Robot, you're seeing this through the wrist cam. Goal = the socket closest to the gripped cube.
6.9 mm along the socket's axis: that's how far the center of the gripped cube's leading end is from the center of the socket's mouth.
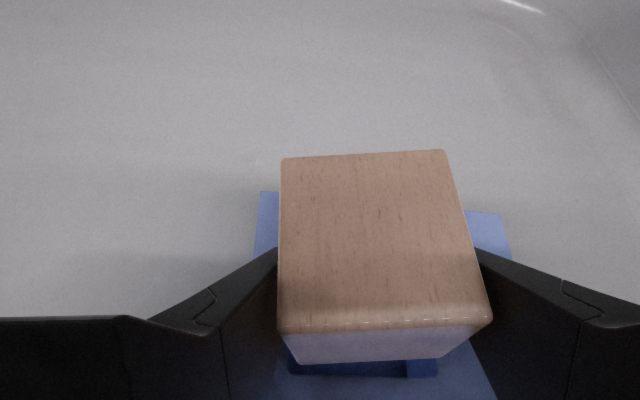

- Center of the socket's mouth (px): (361, 296)
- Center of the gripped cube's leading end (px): (362, 288)
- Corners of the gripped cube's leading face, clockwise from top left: (295, 231), (416, 225), (443, 358), (296, 365)
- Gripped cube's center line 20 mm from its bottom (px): (366, 266)
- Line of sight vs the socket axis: 23°
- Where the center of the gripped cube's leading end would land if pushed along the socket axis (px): (357, 294)
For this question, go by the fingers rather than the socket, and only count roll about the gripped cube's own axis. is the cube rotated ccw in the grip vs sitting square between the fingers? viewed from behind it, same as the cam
yes
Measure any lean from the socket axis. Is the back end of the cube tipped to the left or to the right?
left
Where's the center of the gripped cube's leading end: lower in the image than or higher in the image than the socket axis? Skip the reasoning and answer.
Higher
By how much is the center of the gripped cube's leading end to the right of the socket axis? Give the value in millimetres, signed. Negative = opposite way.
-1.5
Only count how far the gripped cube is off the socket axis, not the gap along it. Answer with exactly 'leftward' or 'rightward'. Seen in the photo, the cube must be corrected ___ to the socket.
rightward
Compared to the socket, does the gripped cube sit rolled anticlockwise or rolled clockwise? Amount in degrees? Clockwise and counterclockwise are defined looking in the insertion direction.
Anticlockwise, 3°
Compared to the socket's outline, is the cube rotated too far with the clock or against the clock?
against
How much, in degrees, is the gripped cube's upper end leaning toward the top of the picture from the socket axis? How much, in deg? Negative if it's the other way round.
1
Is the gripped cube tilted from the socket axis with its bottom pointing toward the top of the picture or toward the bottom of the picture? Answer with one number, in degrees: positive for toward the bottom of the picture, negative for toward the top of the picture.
1
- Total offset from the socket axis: 1.7 mm
